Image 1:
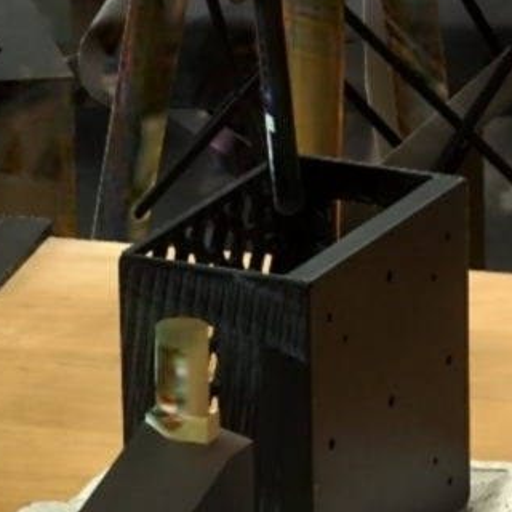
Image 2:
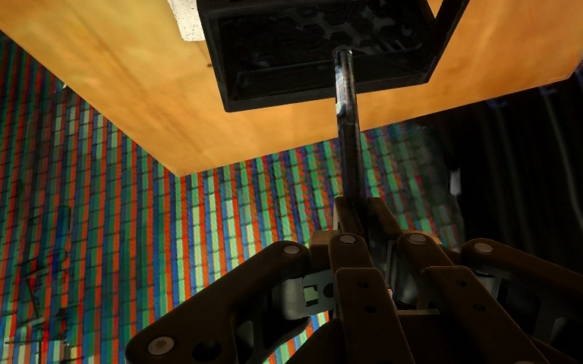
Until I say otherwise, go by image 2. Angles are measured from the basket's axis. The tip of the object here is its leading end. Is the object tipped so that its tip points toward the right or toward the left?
Its tip points toward the right.

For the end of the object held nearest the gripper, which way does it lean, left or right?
left

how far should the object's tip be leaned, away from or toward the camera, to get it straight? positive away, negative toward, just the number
-3°

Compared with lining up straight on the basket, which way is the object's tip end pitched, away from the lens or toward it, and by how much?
Away from the lens, 3°

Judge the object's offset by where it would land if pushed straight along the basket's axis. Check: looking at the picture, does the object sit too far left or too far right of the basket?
Too far right

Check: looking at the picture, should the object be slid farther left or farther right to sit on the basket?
Farther left

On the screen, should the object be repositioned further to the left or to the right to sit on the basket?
It should be repositioned further to the left.
